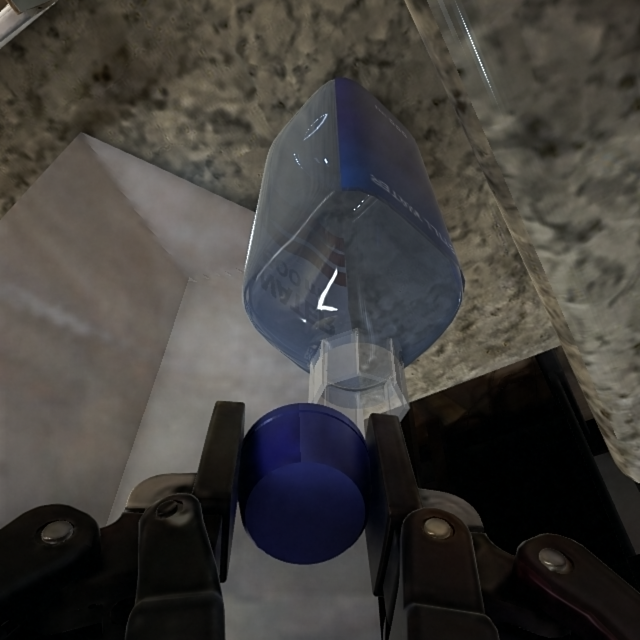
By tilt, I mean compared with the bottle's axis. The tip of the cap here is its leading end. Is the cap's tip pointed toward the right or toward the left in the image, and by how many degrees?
Toward the left, 3°
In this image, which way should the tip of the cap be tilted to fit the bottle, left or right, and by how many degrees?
Right, 3 degrees
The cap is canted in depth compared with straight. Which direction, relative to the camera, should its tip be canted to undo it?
Toward the camera
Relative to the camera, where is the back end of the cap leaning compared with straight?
Toward the camera
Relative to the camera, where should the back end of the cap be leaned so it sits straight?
Away from the camera
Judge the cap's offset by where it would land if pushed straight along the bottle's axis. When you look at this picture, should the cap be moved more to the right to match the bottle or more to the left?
right
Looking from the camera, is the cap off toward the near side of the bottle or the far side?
Far side
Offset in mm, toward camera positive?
-2.9 mm
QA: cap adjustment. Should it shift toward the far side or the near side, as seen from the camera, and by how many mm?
Near side, 2.9 mm
